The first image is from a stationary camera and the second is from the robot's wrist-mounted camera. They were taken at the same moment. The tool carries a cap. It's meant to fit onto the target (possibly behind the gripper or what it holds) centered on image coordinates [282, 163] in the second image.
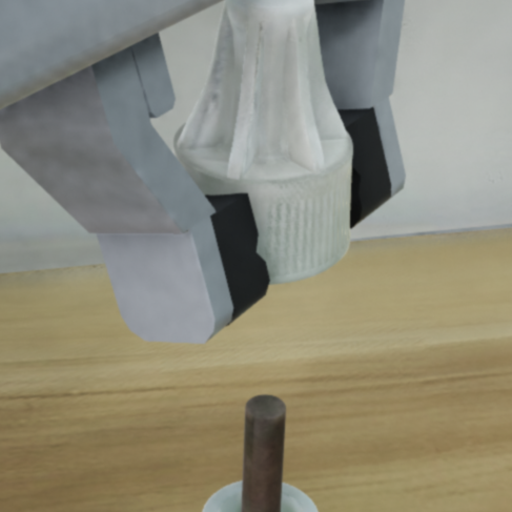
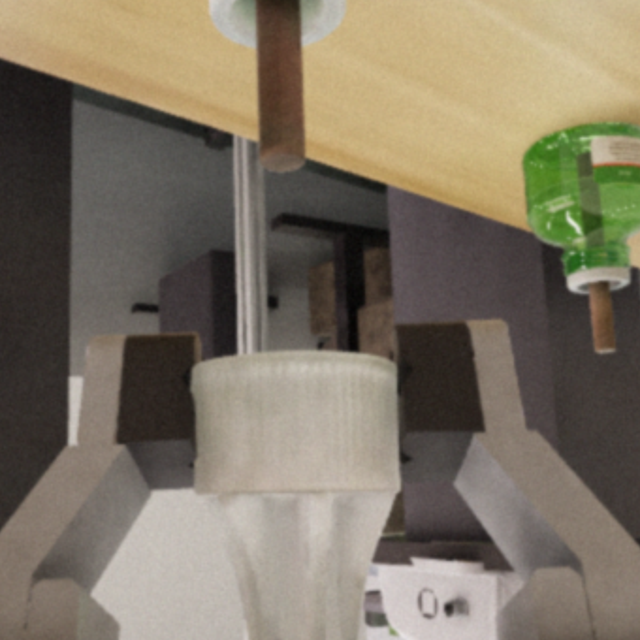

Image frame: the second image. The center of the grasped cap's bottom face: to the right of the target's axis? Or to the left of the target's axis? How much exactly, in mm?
Right, 0.5 mm
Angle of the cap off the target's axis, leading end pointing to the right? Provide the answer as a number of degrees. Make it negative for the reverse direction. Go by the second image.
0
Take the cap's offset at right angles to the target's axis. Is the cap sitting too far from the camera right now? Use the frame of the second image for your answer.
No
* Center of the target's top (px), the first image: [265, 405]
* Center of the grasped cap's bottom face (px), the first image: [259, 238]
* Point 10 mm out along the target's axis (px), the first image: [268, 356]
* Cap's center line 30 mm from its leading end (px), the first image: [266, 64]
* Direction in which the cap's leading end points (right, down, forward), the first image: [-0.06, 0.88, 0.48]
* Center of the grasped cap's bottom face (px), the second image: [292, 368]
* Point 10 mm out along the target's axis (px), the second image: [284, 228]
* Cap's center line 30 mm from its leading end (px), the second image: [300, 592]
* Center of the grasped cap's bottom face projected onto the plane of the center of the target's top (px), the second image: [285, 155]
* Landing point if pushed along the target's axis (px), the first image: [252, 397]
